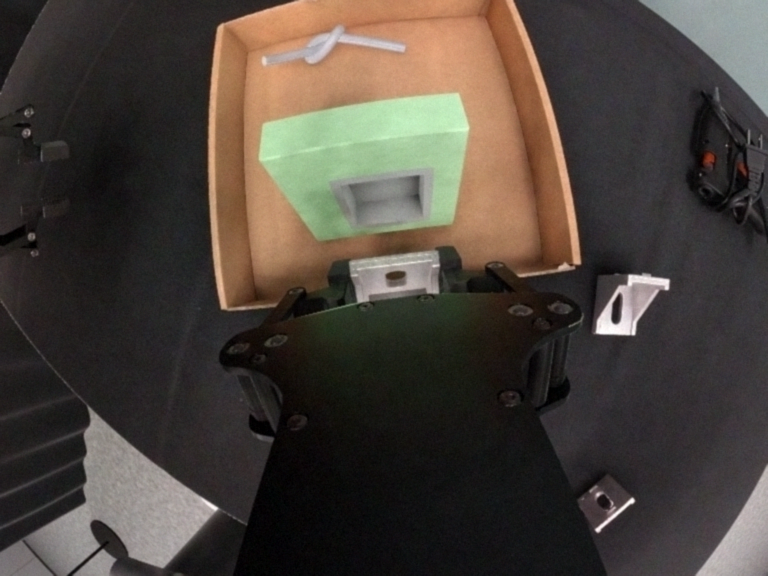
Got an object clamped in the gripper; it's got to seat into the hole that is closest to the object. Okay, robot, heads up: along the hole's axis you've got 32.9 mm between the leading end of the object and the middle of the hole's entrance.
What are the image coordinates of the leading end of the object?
[394, 268]
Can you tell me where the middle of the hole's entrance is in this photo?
[386, 203]
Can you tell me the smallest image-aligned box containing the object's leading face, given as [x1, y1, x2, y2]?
[383, 252, 404, 281]
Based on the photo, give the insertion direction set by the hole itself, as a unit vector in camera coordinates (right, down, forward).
[-0.09, -0.96, 0.26]
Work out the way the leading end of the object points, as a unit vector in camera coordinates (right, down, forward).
[-0.11, -0.95, 0.30]
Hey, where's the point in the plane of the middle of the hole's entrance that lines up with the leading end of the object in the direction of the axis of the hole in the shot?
[387, 203]
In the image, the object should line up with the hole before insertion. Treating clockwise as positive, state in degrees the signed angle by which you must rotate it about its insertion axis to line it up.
-2°
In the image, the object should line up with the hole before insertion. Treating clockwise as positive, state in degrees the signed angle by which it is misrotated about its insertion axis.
+2°
